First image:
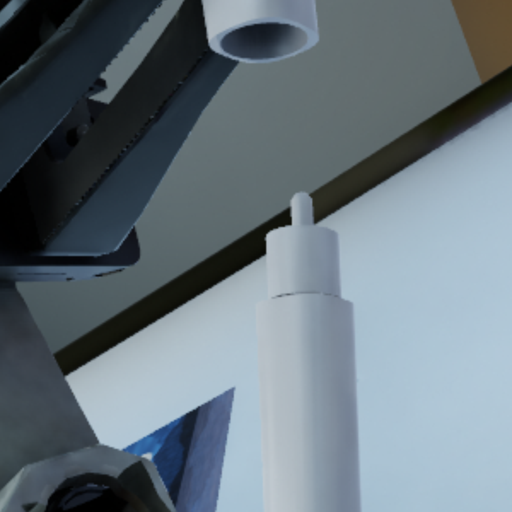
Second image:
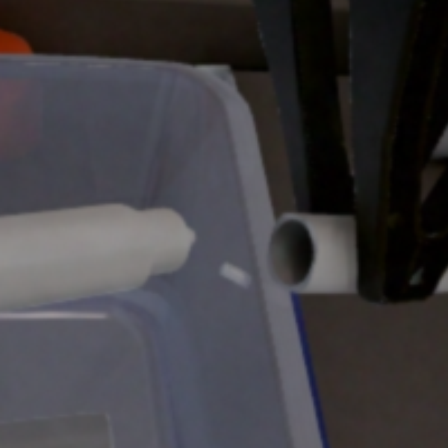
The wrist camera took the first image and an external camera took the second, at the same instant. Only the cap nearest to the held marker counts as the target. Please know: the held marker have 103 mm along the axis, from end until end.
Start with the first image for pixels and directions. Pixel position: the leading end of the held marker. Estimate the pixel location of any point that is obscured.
(301, 192)
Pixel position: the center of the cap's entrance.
(264, 41)
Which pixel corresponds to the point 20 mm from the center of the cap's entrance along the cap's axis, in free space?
(287, 210)
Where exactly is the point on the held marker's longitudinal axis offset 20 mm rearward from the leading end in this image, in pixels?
(306, 336)
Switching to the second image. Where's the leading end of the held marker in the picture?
(192, 236)
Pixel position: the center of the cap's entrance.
(292, 252)
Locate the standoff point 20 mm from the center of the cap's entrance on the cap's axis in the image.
(194, 250)
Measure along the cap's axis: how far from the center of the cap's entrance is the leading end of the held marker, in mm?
17.3 mm
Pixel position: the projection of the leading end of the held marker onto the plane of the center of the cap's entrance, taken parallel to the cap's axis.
(275, 238)
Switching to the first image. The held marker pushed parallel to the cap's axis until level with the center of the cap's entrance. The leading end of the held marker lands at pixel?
(283, 54)
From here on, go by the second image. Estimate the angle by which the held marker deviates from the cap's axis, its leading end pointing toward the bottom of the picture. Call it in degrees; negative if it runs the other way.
-7
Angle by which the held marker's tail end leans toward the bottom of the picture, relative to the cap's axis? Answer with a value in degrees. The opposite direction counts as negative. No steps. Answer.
7
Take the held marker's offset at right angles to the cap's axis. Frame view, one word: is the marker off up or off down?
up
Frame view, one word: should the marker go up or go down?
down
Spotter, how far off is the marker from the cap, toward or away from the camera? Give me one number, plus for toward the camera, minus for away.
-4.5 mm
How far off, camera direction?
4.5 mm too far from the camera.
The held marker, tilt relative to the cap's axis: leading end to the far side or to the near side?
Far side
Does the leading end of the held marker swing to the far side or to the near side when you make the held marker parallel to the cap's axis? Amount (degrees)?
Near side, 12 degrees
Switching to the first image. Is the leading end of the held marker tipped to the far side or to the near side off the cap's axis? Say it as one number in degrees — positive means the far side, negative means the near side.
12
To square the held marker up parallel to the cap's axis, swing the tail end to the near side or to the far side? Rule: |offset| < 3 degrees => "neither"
Far side
